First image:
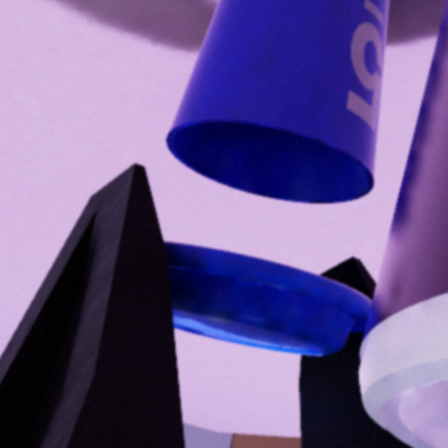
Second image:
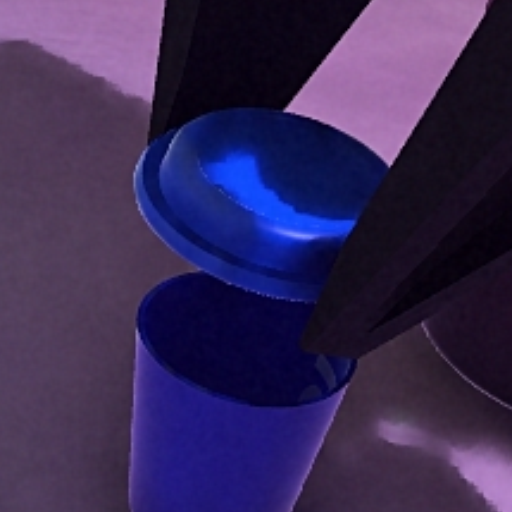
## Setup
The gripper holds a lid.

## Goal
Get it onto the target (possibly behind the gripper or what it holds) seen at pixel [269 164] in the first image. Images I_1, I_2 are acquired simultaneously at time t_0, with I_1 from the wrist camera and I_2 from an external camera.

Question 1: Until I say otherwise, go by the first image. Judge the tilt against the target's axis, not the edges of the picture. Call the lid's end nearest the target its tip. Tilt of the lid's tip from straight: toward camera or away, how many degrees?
Toward, 4°

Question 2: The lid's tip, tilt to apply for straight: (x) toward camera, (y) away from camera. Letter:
y

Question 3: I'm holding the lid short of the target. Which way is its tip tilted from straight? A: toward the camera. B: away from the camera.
A

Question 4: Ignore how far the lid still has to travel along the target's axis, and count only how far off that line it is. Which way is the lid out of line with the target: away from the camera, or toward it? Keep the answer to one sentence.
It is out of line toward the camera.

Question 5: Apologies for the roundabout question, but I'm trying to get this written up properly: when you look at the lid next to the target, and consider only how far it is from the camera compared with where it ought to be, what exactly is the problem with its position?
It's too close to the camera

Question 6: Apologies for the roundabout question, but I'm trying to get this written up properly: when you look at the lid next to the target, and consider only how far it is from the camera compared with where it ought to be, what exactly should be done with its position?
Move it farther from the camera
